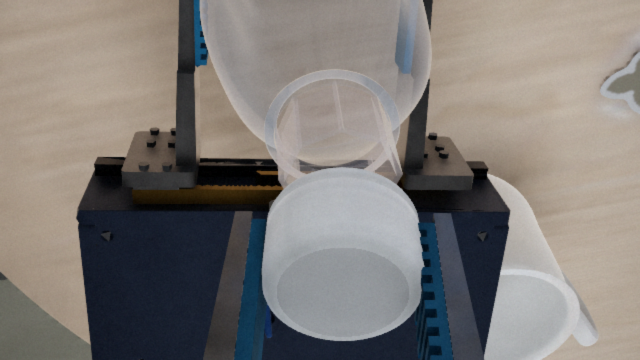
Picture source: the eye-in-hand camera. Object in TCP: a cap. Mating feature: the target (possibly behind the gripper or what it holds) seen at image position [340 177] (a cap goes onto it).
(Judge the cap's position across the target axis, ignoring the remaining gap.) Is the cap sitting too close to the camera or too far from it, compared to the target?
Too far

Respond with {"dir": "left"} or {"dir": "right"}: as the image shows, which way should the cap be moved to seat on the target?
{"dir": "right"}

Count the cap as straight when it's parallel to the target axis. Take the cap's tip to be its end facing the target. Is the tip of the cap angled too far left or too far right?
Too far right

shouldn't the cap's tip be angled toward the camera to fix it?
yes

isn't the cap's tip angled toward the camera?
no

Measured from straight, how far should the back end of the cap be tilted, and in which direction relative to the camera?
2°, away from the camera
